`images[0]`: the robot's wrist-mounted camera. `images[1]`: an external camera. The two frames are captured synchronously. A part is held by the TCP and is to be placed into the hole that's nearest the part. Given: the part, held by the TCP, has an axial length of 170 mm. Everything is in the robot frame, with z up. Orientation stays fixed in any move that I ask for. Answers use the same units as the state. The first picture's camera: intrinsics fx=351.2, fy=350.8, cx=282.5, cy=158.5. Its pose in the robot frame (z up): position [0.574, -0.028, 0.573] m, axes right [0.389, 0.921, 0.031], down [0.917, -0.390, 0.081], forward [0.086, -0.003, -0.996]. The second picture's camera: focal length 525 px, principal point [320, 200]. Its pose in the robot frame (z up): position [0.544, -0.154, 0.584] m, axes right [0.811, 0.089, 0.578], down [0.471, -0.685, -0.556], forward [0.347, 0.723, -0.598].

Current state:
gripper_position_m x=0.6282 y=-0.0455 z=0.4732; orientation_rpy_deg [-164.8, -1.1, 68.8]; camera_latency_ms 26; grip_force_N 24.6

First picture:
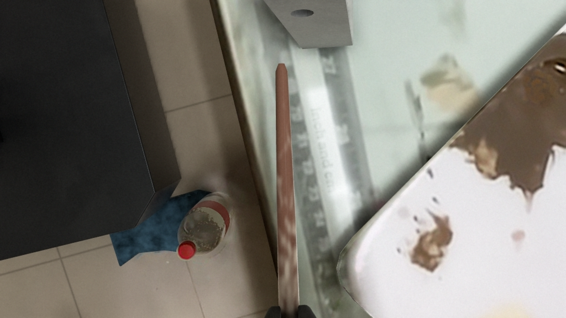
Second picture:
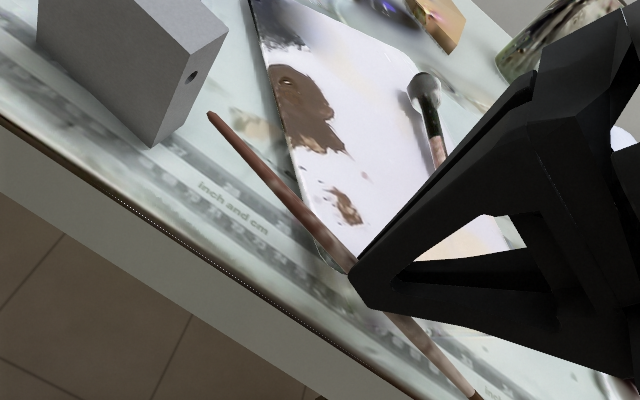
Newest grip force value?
24.6 N
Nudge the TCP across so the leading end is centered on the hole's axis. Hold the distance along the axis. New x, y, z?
x=0.6302 y=-0.0404 z=0.4743
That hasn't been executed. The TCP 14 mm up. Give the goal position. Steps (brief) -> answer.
Now at x=0.6282 y=-0.0455 z=0.4732
Move by x=0.0000 y=0.0000 z=0.0140
x: 0.6282 + 0.0000 = 0.6282
y: -0.0455 + 0.0000 = -0.0455
z: 0.4732 + 0.0140 = 0.4872
Answer: x=0.6282 y=-0.0455 z=0.4872
